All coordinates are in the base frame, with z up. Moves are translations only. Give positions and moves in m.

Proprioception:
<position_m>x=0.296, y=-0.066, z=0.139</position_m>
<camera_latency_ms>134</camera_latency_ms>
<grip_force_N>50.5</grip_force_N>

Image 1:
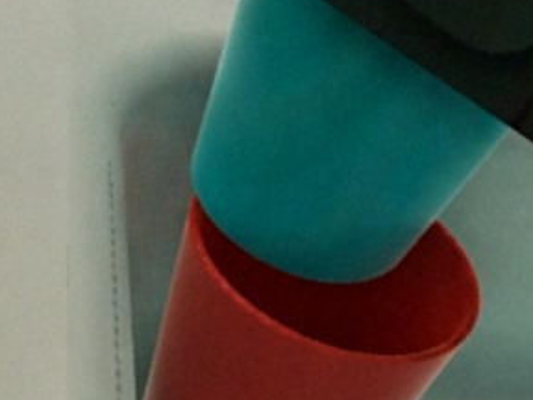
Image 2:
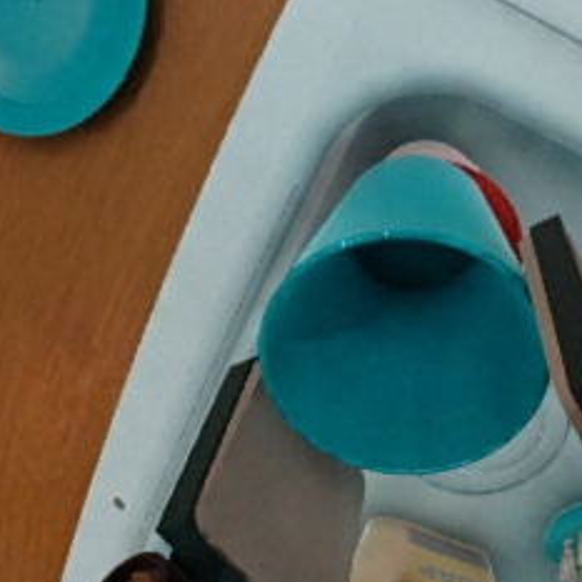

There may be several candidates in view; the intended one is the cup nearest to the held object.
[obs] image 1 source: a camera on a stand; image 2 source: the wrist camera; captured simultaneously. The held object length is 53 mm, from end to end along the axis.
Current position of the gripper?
x=0.296, y=-0.066, z=0.139
